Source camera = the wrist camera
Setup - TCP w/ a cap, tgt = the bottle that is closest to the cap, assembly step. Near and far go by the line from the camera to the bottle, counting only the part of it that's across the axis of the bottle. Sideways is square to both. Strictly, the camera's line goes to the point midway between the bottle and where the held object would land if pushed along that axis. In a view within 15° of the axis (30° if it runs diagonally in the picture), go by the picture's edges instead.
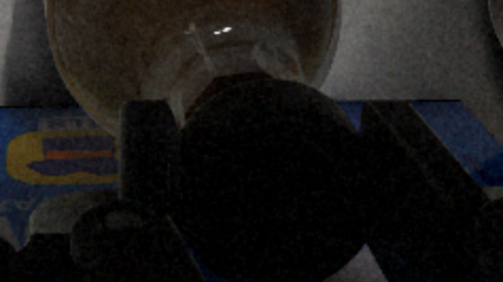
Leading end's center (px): (265, 169)
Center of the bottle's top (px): (244, 128)
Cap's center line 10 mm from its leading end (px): (277, 197)
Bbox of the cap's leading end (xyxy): [168, 78, 361, 256]
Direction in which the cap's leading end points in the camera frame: [-0.05, -0.32, 0.95]
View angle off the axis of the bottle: 25 deg
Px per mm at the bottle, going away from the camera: 5.2
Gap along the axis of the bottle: 21 mm
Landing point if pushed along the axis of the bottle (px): (241, 116)

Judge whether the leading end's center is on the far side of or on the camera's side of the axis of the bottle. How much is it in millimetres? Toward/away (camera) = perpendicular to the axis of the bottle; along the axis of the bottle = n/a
2 mm to the camera's side

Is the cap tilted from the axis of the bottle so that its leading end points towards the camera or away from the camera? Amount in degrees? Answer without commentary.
2 deg away
